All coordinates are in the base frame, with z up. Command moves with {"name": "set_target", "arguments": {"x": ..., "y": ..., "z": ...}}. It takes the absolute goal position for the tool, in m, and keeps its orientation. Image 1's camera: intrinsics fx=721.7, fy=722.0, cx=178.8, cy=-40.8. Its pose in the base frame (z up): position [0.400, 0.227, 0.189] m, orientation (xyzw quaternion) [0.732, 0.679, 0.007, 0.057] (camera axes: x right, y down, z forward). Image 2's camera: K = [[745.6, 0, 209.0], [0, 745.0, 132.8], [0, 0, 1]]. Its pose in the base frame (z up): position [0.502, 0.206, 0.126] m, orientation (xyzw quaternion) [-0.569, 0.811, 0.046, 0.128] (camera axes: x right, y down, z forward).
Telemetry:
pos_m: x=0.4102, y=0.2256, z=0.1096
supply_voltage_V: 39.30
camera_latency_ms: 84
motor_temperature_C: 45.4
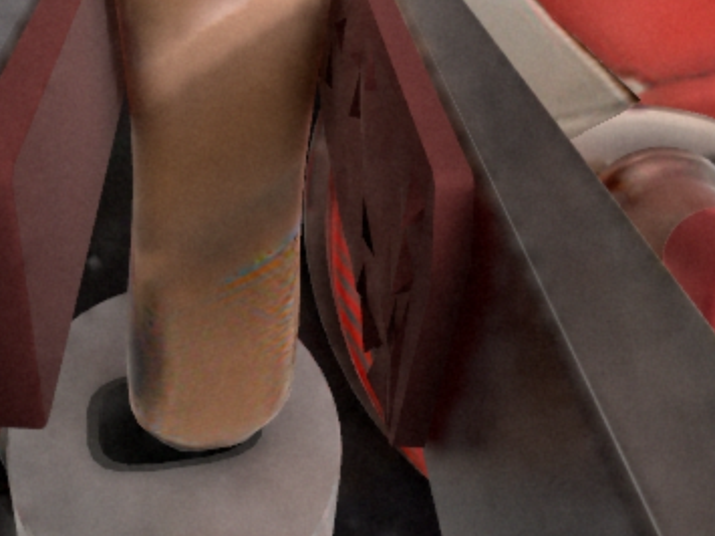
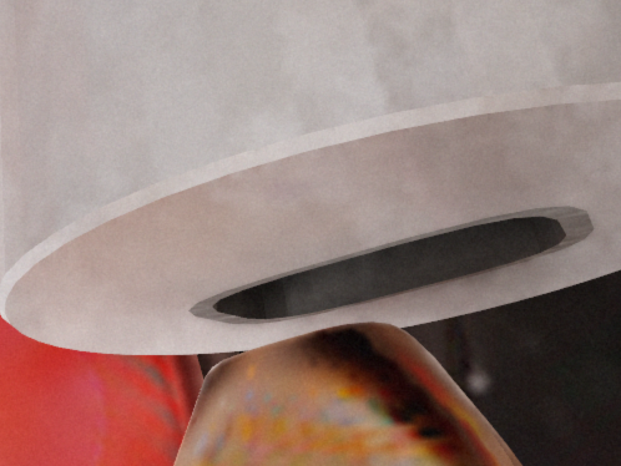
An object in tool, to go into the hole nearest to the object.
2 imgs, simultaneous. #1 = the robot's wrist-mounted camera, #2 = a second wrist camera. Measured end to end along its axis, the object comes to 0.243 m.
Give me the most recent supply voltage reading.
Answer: 39.30 V
